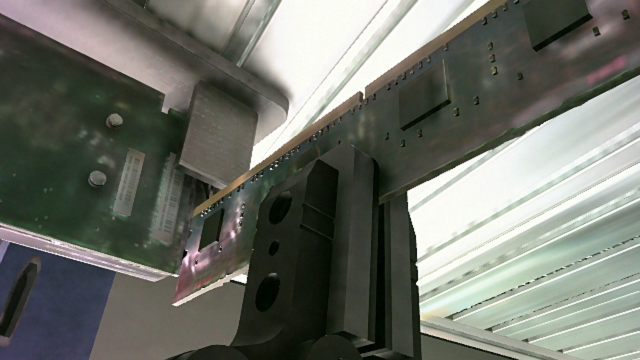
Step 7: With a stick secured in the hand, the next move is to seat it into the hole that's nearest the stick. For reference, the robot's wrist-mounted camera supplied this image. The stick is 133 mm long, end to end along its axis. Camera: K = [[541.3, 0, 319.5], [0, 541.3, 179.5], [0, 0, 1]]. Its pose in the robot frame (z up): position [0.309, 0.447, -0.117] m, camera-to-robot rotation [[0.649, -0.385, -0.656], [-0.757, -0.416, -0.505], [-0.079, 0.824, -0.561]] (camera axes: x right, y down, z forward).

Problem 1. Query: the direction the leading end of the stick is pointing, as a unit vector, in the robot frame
[-1.00, 0.01, 0.02]
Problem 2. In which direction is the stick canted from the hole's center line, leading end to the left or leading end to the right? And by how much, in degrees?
0.7° left
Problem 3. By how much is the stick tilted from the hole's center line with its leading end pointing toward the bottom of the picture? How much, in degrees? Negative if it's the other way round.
1.0
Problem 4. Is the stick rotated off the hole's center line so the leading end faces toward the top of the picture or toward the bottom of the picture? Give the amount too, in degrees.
1.0° down
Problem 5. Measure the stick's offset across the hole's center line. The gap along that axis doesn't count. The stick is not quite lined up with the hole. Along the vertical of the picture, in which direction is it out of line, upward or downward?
Downward
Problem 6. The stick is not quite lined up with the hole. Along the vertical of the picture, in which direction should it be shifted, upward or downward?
Upward
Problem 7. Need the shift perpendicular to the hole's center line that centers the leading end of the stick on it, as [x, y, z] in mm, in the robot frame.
[0.0, 15.6, -16.8]
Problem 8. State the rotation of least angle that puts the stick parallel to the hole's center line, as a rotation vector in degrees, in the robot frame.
[0, -1, 1]
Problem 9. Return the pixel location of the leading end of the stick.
(185, 254)
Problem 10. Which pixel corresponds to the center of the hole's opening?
(18, 298)
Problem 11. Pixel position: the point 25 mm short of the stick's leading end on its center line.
(233, 225)
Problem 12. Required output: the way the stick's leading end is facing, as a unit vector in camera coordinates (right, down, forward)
[-0.66, 0.40, 0.64]
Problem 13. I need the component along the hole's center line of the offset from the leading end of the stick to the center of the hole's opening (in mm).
137.1
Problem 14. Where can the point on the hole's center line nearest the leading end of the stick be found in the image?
(151, 184)
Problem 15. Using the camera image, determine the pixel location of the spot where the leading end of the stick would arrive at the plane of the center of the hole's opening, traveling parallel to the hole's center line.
(39, 343)
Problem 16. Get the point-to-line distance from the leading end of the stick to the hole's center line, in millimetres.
22.9
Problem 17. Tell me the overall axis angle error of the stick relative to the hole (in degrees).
1.2
